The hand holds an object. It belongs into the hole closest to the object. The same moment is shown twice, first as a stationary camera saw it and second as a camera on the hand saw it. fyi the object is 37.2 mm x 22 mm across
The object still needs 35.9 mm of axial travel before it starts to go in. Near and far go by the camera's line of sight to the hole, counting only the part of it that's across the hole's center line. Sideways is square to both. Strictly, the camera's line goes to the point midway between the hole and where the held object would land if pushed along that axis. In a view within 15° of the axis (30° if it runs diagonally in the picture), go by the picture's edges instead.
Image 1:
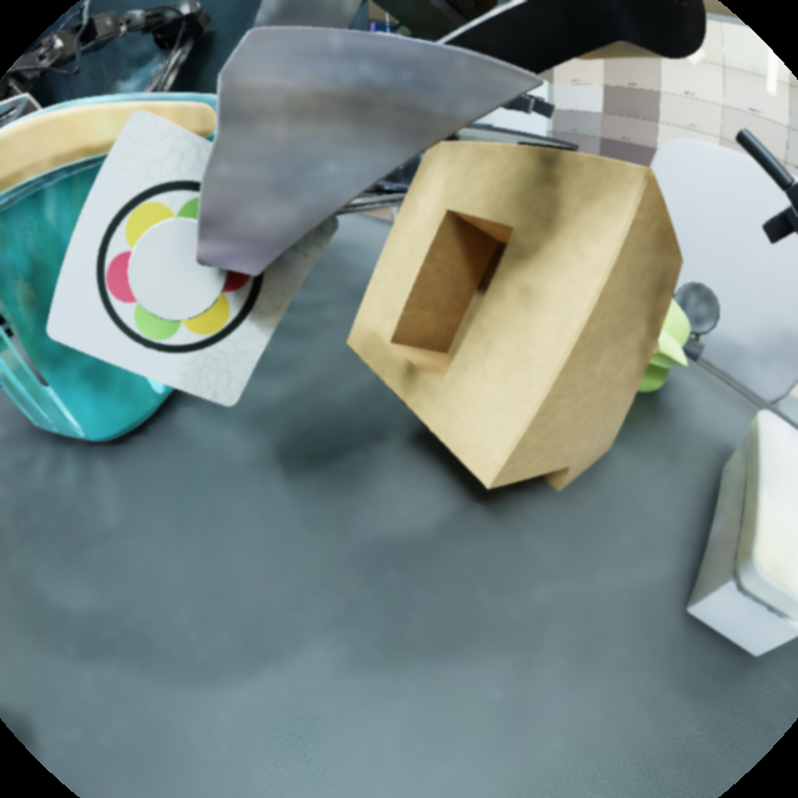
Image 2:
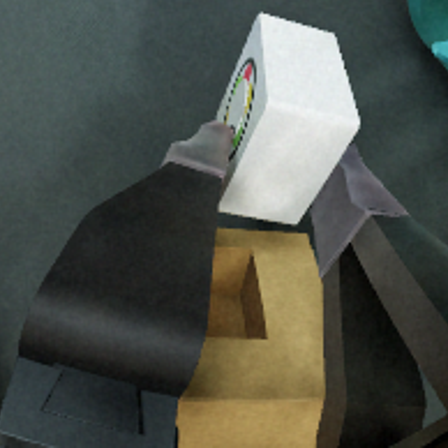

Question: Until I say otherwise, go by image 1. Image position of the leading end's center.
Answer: [274, 300]
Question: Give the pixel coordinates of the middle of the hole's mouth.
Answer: [444, 290]
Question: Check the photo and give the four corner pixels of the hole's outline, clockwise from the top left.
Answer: [446, 209], [515, 228], [440, 386], [388, 342]
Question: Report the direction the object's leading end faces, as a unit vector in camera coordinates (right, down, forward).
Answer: [0.71, 0.32, 0.63]
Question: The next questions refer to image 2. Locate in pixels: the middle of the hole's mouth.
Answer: [221, 288]
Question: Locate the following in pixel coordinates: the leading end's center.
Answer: [252, 167]
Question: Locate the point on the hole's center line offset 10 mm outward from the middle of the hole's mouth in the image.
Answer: [227, 264]
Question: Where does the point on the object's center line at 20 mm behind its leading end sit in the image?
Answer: [279, 115]
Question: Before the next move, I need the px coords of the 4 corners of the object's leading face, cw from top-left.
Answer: [216, 114], [283, 130], [295, 227], [214, 213]
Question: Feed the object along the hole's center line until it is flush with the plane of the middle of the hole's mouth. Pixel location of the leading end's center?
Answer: [231, 262]
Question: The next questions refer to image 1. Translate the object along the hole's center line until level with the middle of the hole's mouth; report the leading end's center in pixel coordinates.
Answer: [415, 330]
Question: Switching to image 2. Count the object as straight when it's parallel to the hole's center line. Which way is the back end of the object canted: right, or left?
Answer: It's canted right.
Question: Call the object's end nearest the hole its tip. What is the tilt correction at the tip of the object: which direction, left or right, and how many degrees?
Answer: Right, 10.4°
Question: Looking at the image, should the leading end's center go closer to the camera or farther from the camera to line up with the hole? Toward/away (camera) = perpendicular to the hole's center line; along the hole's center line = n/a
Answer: Closer
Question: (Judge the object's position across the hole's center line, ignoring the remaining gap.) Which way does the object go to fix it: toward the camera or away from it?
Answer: Toward the camera, 12.4 mm.
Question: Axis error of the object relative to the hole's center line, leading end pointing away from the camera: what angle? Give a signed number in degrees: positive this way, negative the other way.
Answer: 11.9
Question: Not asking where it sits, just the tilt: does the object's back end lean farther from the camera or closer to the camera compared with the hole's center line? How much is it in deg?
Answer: 11.9° closer
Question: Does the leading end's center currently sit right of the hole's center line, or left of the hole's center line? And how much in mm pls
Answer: 1.0 mm right
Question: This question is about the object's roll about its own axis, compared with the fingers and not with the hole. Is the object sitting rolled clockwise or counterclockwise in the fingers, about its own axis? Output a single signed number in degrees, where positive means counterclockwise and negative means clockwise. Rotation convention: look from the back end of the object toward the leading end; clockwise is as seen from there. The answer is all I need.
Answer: 5.0
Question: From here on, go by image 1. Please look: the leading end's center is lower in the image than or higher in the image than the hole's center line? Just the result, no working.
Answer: Lower
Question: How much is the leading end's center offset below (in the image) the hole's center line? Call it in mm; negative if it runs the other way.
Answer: 11.0
